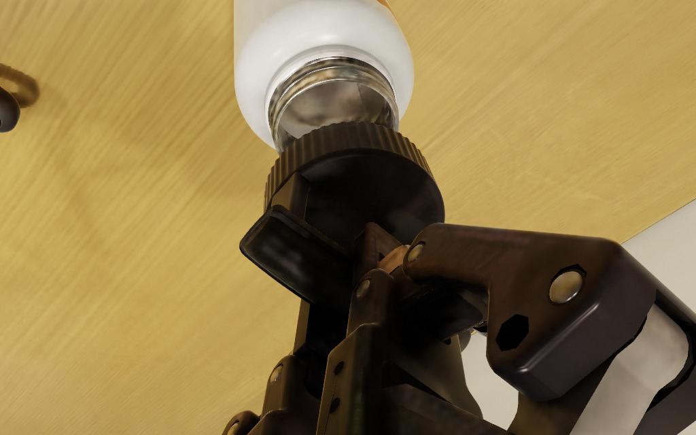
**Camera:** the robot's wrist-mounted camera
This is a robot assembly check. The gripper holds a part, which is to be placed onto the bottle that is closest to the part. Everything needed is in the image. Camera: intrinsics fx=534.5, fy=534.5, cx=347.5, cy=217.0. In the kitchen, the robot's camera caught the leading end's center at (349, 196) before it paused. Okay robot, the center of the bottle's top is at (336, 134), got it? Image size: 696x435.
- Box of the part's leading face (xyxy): [264, 120, 431, 259]
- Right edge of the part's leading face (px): (431, 179)
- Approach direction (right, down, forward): [-0.14, -0.72, 0.68]
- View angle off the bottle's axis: 39°
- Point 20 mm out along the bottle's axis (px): (342, 162)
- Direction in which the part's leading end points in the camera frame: [-0.11, -0.59, 0.80]
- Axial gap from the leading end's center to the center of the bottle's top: 41 mm
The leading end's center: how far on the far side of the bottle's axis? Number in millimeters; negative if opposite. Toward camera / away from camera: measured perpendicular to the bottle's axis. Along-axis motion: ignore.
0
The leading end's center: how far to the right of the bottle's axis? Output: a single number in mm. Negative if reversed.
0
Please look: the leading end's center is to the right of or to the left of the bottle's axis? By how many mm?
0 mm
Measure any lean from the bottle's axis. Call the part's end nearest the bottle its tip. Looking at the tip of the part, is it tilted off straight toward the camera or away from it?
Away
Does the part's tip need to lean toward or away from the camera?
It needs to lean toward the camera.
